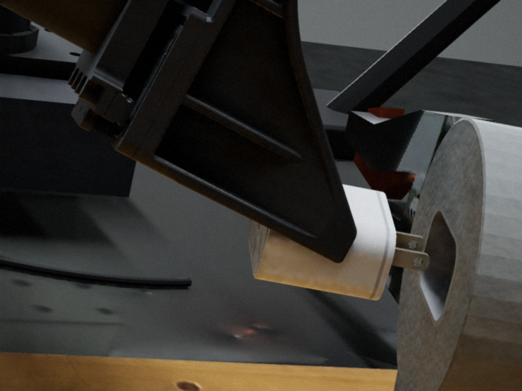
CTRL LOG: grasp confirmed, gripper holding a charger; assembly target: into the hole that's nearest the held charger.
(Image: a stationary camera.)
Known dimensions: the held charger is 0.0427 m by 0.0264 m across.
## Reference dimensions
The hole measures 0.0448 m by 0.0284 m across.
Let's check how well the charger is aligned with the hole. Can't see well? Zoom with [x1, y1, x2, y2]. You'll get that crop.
[322, 150, 522, 350]
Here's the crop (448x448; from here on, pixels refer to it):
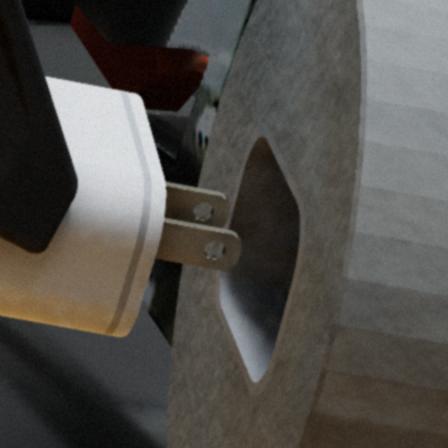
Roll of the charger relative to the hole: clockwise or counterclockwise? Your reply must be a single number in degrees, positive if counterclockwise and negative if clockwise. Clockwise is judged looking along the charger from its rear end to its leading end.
-6
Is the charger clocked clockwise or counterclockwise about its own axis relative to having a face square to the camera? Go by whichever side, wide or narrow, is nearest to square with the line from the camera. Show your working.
Across its leading end, its midline runs from [228, 250] to [239, 216]
Square to the camera, that would run from [230, 252] to [237, 214]
So it's rolled about 25° clockwise
Final answer: clockwise
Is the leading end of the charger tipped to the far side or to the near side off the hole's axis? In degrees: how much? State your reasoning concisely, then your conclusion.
If it were straight, the charger would be seen about 77° from end-on
It's seen about 76° from end-on
Its rear end leans 77 - 76 = 1° to the near side, so its leading end points to the far side
Final answer: far side, 1 degree
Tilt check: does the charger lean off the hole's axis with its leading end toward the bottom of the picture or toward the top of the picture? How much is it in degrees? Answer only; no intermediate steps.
0 degrees
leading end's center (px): [233, 233]
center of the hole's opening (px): [258, 257]
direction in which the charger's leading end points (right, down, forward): [0.97, 0.18, 0.16]
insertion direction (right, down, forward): [0.97, 0.18, 0.15]
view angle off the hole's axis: 76 degrees
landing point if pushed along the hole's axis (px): [262, 238]
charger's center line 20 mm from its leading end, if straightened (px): [105, 210]
